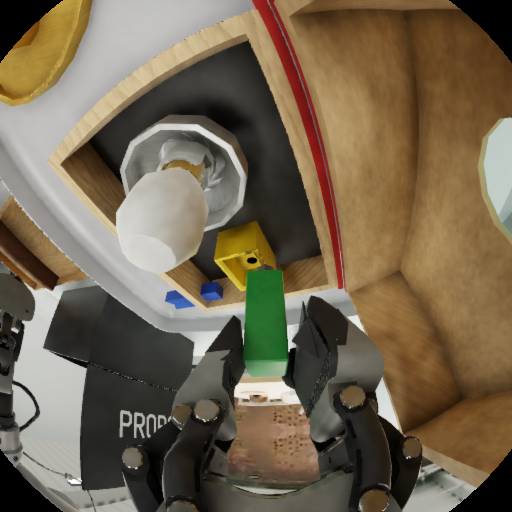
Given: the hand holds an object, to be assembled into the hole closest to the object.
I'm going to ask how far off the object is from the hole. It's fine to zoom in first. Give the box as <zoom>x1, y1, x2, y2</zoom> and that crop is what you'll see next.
<zoom>170, 200, 370, 400</zoom>
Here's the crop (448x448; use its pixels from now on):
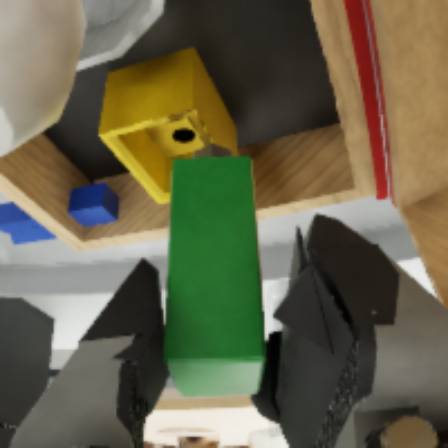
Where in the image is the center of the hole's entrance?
[173, 163]
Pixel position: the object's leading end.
[213, 169]
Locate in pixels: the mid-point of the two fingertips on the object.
[214, 281]
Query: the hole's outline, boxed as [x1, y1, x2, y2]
[109, 117, 230, 199]
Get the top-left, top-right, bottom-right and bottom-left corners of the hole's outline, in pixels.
[109, 138], [188, 117], [230, 185], [162, 199]
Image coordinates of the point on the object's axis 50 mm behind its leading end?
[216, 353]
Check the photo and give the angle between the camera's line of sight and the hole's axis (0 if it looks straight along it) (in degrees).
55 deg
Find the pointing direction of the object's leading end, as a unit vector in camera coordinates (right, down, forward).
[0.01, -0.72, 0.69]
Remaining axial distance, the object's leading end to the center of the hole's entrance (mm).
5 mm
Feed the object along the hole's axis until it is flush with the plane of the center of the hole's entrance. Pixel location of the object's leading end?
[212, 154]
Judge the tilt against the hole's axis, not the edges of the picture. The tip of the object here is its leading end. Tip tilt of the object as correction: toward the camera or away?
As correction, the tip should be tilted 4° toward the camera.
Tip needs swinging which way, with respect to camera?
Toward the camera.
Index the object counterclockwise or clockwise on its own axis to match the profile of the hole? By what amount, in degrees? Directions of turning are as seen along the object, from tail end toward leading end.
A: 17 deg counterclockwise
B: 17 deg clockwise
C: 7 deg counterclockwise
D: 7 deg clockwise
A
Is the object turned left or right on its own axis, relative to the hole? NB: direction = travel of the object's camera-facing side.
Right
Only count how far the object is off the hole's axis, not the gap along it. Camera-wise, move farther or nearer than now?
Farther
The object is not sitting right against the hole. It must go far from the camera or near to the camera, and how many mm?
Far from the camera, by 4 mm.
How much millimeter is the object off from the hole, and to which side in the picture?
11 mm to the right
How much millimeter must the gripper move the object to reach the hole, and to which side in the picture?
11 mm to the left
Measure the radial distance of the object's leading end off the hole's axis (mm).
12 mm
